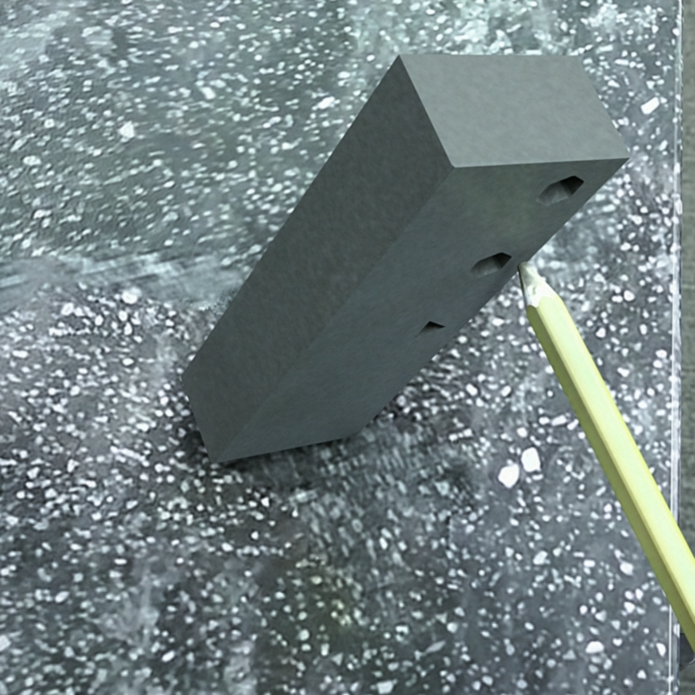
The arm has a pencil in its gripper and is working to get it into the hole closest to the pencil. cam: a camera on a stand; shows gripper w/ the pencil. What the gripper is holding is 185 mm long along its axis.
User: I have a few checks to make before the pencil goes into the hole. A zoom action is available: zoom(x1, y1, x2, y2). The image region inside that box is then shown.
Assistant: zoom(370, 190, 590, 410)
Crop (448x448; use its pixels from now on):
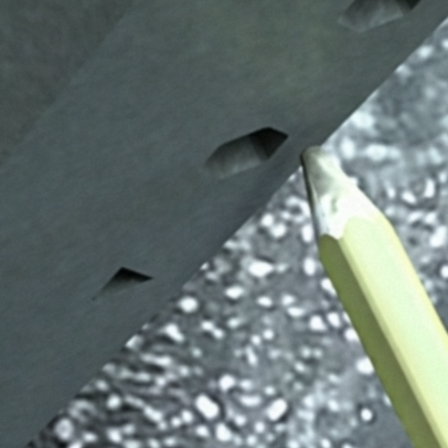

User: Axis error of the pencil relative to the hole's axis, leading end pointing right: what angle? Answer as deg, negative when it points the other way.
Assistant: -1

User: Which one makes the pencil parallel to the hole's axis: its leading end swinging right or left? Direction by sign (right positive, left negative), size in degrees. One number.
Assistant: 1

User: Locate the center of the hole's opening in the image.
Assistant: (243,153)

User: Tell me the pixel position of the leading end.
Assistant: (308,149)

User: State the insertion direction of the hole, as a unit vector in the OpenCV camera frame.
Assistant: [-0.36, -0.86, 0.36]

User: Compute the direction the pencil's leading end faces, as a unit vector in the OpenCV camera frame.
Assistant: [-0.37, -0.86, 0.35]

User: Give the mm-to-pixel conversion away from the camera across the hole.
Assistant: 3.5

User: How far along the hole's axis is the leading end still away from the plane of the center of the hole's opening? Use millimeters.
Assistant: 2.4 mm

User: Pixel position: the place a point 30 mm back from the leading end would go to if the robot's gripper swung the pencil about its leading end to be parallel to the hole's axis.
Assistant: (428,398)

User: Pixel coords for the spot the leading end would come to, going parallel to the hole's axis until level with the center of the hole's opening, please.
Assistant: (298,129)
